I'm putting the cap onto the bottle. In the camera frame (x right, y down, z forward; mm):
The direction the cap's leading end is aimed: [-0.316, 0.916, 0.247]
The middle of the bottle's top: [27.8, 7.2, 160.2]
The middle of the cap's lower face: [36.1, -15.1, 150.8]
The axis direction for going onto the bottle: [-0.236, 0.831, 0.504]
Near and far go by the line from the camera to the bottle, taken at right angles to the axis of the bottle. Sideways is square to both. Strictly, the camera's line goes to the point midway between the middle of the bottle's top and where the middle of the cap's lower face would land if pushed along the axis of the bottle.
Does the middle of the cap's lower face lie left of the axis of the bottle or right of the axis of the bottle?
right
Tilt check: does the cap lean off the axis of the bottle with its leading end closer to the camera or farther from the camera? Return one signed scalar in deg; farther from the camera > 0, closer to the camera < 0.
-16
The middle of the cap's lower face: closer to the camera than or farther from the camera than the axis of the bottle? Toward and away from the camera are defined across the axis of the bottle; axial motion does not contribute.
farther
